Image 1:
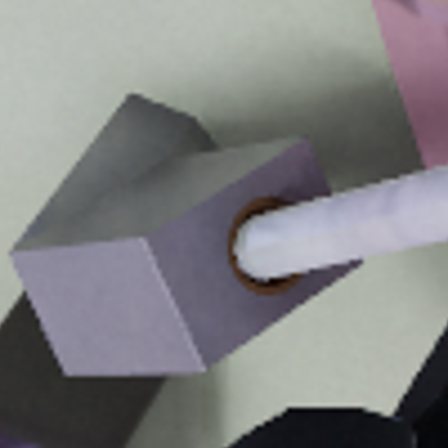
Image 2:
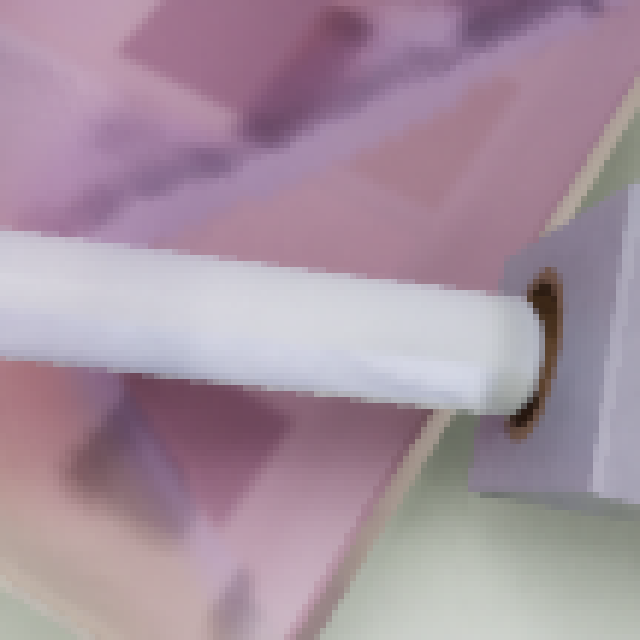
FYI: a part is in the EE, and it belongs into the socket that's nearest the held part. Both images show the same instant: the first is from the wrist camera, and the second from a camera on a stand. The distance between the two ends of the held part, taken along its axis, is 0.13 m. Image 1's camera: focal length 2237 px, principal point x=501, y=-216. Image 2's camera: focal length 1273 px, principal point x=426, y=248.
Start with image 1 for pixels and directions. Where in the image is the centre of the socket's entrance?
x=269, y=245

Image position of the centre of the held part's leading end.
x=258, y=248

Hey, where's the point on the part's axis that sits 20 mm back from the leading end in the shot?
x=349, y=226

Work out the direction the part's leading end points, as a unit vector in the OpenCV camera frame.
[-0.58, 0.28, 0.77]

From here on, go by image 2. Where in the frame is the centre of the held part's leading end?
x=532, y=359

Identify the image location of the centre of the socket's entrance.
x=531, y=354

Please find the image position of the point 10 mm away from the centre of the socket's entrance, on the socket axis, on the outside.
x=378, y=323

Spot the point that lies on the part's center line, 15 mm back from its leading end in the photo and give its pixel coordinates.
x=292, y=329

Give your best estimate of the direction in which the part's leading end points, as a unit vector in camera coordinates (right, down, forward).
[0.97, 0.13, 0.19]

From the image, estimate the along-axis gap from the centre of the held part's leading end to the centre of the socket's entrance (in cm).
0.04

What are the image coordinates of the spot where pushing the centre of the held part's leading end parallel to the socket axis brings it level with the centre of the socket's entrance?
x=538, y=360

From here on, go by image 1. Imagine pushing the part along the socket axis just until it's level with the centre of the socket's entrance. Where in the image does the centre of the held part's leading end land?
x=256, y=248

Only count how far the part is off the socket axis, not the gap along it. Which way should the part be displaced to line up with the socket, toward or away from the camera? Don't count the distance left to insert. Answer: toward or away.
away

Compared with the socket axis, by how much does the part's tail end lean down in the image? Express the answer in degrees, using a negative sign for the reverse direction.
-4

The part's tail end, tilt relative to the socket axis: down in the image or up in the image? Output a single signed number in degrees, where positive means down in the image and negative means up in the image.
-4

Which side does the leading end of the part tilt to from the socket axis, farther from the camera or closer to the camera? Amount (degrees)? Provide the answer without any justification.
1° farther
